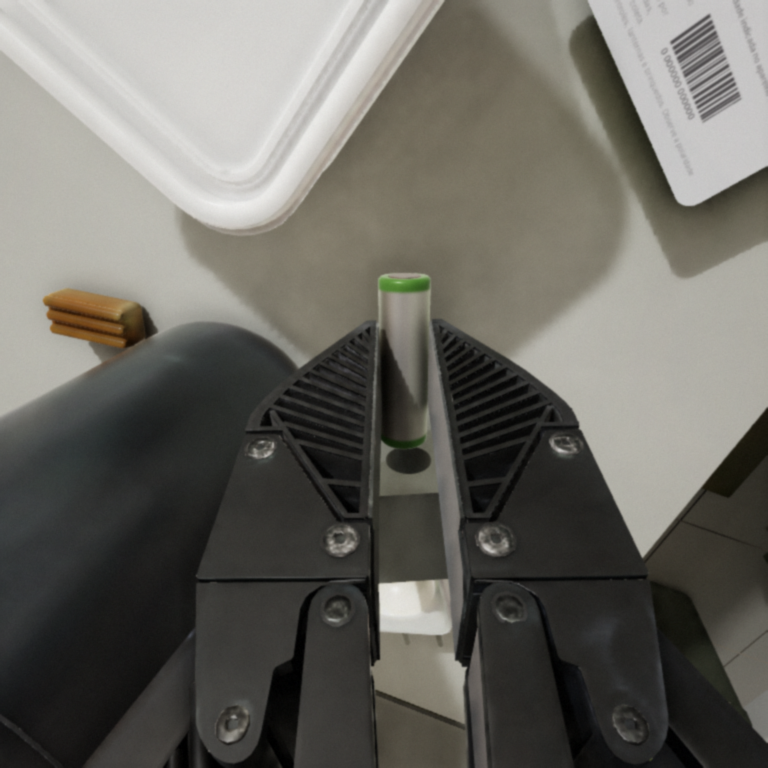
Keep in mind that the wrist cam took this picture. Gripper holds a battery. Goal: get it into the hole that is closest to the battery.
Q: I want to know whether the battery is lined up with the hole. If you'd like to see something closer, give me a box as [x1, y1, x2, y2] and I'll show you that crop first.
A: [260, 280, 520, 540]
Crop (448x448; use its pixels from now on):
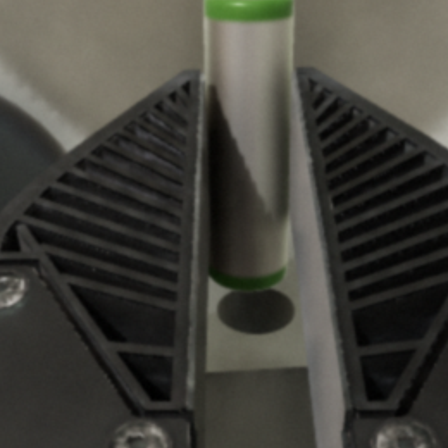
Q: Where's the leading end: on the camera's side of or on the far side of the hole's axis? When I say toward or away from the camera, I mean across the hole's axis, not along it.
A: camera's side
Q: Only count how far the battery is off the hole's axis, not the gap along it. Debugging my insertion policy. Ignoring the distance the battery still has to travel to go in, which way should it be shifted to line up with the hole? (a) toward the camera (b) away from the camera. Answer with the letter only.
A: b
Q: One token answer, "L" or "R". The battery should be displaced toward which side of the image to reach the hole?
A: R
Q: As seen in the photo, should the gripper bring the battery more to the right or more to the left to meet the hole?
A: It should bring it more to the right.
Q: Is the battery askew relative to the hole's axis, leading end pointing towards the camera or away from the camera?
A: towards
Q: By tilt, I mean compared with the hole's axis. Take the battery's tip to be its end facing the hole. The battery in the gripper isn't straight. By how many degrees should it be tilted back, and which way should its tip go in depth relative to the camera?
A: 6.1°, tip away from the camera
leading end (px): (247, 279)
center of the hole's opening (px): (255, 309)
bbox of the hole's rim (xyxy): [216, 286, 295, 334]
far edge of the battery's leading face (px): (247, 262)
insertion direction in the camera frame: [0.02, 0.89, 0.46]
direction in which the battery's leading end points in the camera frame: [0.01, 0.93, 0.37]
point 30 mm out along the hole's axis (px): (256, 167)
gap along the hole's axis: 10.1 mm
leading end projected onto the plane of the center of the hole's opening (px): (247, 325)
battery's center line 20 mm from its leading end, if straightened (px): (247, 179)
